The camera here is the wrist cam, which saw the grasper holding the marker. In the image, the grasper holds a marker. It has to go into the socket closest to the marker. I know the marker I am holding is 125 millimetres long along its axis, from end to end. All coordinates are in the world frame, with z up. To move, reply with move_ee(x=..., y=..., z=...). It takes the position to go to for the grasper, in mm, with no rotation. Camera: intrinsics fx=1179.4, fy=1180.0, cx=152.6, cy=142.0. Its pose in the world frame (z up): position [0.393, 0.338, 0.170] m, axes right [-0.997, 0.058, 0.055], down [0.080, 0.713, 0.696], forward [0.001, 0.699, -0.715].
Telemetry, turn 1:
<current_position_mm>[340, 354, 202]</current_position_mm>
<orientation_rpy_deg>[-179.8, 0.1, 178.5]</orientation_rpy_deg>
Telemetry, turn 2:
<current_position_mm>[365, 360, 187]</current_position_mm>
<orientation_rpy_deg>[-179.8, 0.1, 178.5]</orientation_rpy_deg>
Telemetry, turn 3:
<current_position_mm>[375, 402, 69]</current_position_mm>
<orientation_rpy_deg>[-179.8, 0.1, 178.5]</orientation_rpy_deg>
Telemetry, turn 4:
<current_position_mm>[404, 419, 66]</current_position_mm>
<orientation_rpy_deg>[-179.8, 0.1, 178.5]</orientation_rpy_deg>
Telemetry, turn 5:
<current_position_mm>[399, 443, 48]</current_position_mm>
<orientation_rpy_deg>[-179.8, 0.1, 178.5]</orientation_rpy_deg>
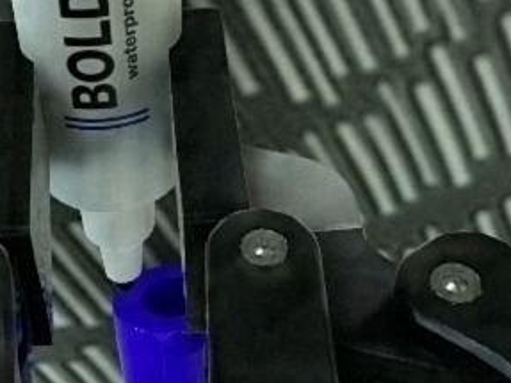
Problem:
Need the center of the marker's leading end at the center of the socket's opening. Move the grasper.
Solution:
move_ee(x=390, y=447, z=47)
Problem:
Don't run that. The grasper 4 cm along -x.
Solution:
move_ee(x=359, y=443, z=48)
